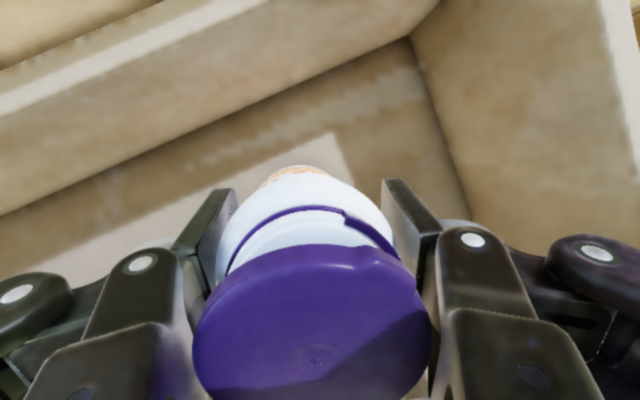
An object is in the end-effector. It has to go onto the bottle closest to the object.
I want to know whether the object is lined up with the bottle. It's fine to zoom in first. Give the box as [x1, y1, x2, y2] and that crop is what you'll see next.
[170, 70, 500, 400]
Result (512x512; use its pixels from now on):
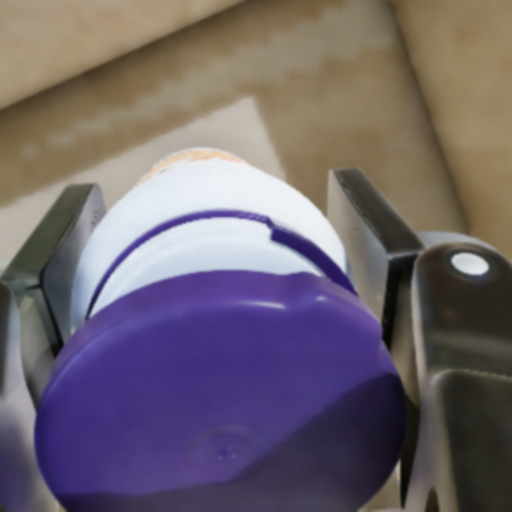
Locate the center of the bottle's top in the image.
(227, 374)
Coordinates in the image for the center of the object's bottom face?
(227, 411)
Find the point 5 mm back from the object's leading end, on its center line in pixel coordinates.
(230, 452)
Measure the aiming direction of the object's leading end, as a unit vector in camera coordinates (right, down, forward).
[-0.07, -0.41, 0.91]
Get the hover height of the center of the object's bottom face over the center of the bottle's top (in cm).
0.8 cm
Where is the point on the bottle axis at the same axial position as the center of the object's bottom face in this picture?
(233, 410)
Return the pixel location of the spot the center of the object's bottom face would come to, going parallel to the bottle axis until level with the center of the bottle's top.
(221, 374)
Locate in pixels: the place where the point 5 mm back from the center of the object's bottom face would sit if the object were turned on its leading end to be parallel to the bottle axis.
(232, 442)
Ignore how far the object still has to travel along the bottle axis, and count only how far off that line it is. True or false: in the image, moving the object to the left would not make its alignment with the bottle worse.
False
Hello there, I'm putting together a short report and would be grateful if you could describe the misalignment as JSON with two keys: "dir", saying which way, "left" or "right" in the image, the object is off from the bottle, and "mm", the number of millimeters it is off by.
{"dir": "left", "mm": 1}
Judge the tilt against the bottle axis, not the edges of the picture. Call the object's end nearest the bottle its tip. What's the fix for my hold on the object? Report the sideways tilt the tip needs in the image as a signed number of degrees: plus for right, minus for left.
-4°
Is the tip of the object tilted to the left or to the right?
The tip is tilted to the right.
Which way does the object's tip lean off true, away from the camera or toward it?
Toward
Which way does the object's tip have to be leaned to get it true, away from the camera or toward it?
Away
